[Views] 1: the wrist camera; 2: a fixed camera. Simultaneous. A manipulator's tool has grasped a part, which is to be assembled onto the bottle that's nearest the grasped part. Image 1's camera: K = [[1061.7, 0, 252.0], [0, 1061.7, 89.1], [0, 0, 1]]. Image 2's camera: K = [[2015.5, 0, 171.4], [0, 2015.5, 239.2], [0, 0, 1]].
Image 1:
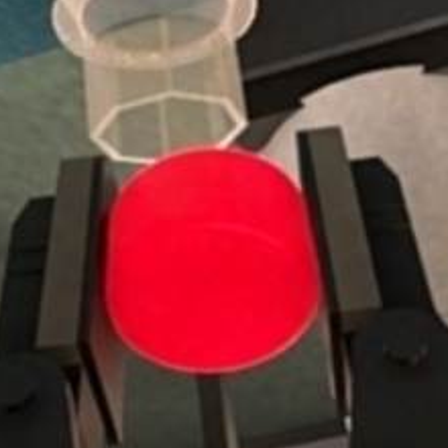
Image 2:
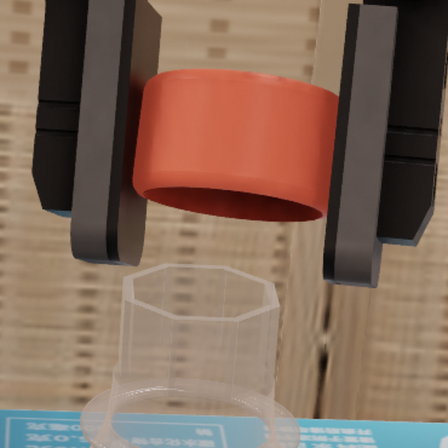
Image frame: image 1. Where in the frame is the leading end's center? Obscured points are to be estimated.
x=209, y=222

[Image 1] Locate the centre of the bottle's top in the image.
x=169, y=130

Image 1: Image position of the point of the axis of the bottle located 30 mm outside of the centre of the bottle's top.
x=191, y=321

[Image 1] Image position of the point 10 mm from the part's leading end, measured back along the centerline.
x=212, y=268

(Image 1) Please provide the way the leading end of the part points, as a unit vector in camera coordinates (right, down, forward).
[-0.08, -0.55, 0.83]

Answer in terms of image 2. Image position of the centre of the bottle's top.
x=201, y=291

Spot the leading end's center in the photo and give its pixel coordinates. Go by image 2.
x=232, y=205

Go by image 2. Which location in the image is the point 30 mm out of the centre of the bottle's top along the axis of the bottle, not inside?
x=216, y=92

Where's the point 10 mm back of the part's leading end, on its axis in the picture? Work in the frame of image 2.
x=241, y=136

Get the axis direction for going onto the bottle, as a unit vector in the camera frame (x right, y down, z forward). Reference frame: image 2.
[-0.07, 0.94, 0.33]

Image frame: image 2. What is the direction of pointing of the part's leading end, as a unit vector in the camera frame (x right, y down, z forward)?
[-0.13, 0.98, -0.13]

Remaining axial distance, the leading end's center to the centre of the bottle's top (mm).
14.7 mm

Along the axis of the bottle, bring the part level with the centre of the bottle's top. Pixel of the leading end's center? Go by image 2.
x=225, y=301

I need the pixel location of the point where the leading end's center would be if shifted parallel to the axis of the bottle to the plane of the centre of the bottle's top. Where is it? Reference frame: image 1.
x=197, y=134

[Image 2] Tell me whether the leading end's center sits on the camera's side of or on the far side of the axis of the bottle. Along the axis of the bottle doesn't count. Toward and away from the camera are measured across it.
camera's side

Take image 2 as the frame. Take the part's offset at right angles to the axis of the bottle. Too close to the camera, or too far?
Too close.

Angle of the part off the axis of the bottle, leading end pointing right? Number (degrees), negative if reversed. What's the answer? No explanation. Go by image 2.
-3

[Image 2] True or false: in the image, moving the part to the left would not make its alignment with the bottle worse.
True

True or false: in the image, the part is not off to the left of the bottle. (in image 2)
True

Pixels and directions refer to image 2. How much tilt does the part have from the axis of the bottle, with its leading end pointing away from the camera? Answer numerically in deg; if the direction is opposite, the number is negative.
-27

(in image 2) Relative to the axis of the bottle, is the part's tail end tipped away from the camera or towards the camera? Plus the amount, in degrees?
27° away

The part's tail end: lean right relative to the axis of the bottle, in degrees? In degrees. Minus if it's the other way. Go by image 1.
-3
